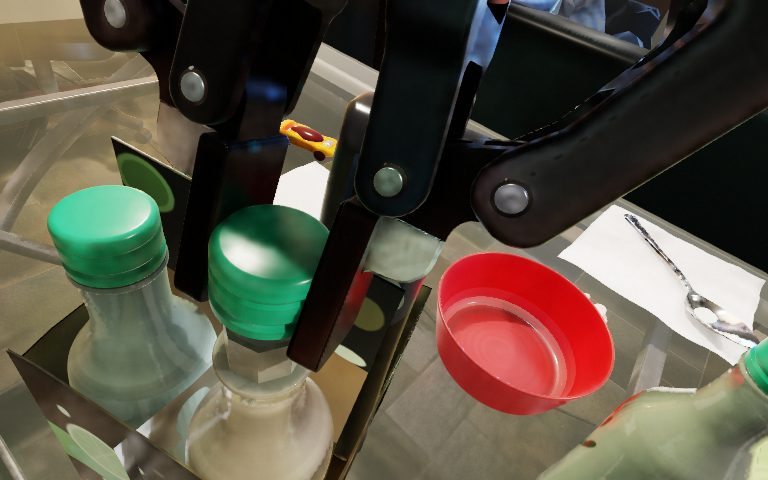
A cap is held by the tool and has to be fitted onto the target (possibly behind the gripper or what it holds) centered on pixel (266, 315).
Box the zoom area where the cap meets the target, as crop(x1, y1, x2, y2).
crop(190, 200, 400, 410)
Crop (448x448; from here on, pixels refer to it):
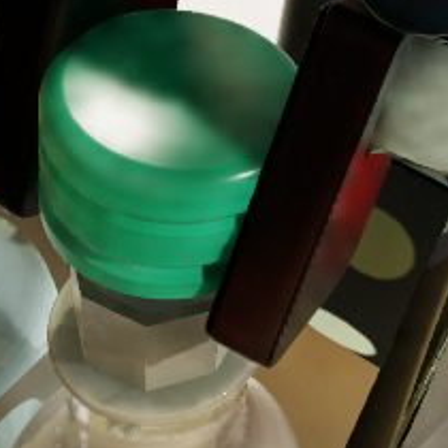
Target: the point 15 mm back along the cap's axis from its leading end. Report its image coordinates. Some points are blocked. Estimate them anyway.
(182, 97)
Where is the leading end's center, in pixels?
(169, 199)
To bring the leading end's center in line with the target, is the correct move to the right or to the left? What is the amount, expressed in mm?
Left, 0.4 mm
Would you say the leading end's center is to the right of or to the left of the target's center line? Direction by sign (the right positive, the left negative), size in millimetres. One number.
0.4
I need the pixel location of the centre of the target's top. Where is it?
(164, 246)
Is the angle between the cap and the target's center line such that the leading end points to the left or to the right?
Left
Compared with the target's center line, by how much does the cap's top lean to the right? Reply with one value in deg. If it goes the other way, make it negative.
3.2
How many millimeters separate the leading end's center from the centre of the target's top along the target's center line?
8.5 mm
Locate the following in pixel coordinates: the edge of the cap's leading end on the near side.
(166, 302)
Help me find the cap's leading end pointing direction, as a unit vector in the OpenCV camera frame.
[-0.26, 0.73, 0.64]
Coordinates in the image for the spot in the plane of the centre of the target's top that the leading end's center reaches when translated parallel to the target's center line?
(167, 248)
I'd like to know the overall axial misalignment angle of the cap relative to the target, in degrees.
3.2°
